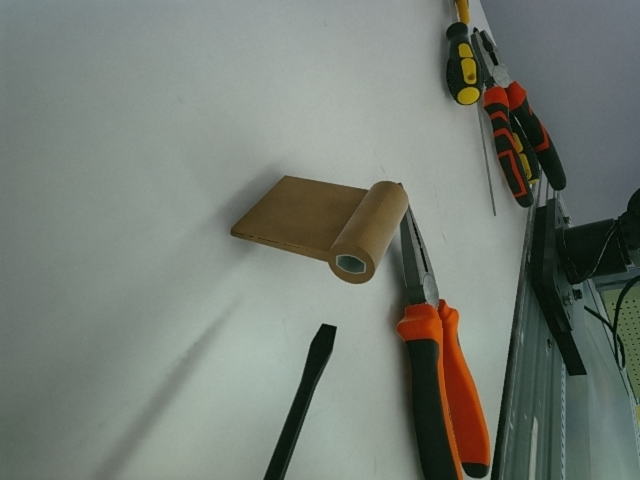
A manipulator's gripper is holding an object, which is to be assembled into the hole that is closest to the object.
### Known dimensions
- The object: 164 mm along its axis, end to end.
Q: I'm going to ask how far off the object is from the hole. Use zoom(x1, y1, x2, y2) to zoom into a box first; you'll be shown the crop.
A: zoom(180, 200, 400, 420)
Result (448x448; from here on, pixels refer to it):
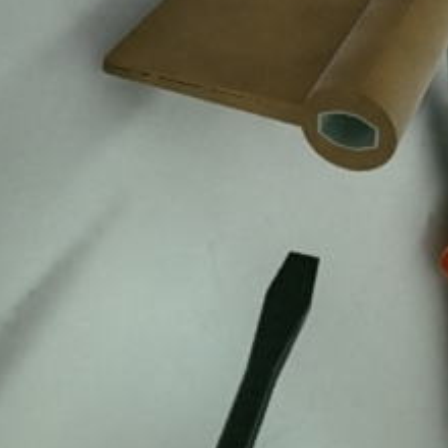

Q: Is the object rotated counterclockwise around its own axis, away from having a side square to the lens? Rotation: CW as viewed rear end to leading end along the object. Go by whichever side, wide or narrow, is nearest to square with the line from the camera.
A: Yes

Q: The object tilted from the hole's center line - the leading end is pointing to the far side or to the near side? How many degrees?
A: Near side, 0.3°

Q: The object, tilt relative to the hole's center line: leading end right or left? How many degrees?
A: Left, 6.6°

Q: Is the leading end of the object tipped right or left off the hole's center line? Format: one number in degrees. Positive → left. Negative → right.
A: 6.6

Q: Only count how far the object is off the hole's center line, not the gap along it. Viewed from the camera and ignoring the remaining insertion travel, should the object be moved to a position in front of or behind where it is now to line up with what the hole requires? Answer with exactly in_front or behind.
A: in_front

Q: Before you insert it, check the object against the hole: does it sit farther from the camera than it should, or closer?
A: Farther

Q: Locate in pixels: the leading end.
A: (304, 255)

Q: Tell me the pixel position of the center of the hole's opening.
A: (347, 130)

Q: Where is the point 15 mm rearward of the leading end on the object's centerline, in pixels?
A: (276, 333)

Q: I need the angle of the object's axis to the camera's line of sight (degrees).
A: 50.2°

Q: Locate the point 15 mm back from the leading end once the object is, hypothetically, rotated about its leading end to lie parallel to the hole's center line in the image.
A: (265, 327)

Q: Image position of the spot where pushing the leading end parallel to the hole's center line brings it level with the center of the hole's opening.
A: (336, 196)

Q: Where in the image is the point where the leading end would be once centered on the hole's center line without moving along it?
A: (314, 188)
